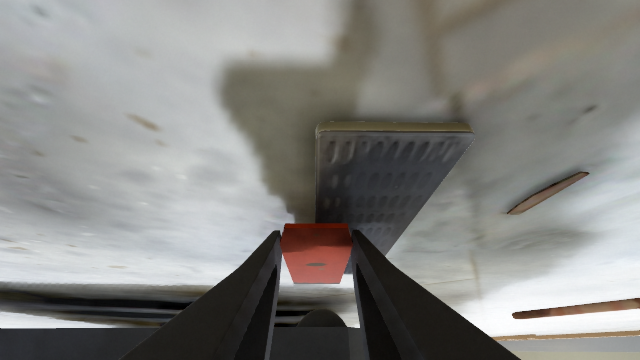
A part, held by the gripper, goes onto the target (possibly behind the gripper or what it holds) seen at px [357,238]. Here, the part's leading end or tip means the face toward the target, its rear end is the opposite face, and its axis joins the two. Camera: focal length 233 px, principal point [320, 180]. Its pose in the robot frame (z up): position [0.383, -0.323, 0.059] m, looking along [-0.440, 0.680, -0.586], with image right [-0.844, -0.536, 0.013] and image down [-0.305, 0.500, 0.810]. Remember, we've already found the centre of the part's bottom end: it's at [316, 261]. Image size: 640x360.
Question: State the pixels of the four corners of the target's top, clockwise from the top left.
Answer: [314, 130], [482, 132], [371, 274], [314, 274]

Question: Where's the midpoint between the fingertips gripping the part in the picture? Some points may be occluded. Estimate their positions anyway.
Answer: [316, 240]

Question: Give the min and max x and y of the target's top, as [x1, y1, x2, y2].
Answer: [314, 130, 482, 274]

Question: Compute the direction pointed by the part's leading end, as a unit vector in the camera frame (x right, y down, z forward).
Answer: [0.00, -0.82, 0.58]

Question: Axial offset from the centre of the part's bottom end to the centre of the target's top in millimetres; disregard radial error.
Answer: 12.3 mm

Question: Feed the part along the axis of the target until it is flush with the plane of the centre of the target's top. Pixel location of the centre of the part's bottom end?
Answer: [316, 241]

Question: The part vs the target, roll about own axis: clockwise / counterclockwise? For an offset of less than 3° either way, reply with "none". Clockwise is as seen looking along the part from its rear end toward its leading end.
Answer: none

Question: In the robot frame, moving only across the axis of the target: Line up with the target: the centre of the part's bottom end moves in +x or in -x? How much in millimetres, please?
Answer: -x, 18.2 mm

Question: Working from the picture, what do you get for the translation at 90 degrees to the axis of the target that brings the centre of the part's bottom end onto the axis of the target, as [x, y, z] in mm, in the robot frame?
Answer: [-18.2, -16.5, 0.0]

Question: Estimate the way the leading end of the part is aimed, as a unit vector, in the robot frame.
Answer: [0.00, -0.01, -1.00]

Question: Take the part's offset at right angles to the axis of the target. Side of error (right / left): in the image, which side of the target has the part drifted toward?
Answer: Left

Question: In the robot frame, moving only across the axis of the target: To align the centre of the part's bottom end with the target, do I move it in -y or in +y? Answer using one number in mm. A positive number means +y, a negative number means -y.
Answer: -16.5

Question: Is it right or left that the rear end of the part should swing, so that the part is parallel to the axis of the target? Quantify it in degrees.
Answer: Right, 0.6°

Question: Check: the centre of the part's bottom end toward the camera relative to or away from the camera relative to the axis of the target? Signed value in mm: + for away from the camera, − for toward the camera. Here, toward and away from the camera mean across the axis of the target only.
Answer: 2.2

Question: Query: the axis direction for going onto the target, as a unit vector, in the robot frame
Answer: [0.00, 0.00, -1.00]
